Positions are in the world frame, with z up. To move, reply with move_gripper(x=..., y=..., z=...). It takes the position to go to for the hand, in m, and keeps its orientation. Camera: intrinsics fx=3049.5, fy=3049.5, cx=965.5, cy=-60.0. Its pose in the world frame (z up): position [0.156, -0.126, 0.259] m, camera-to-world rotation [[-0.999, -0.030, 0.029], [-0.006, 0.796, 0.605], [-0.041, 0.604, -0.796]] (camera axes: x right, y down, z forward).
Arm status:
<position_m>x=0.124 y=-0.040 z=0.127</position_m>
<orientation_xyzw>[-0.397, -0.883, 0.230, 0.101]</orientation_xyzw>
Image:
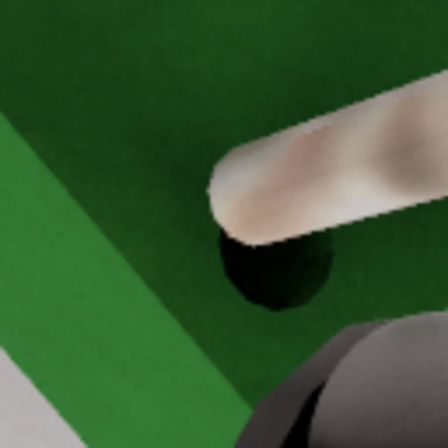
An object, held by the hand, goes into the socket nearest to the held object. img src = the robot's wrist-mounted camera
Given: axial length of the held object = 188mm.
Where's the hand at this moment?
x=0.124 y=-0.040 z=0.127
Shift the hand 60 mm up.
move_gripper(x=0.124, y=-0.040, z=0.187)
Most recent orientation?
[-0.397, -0.883, 0.230, 0.101]
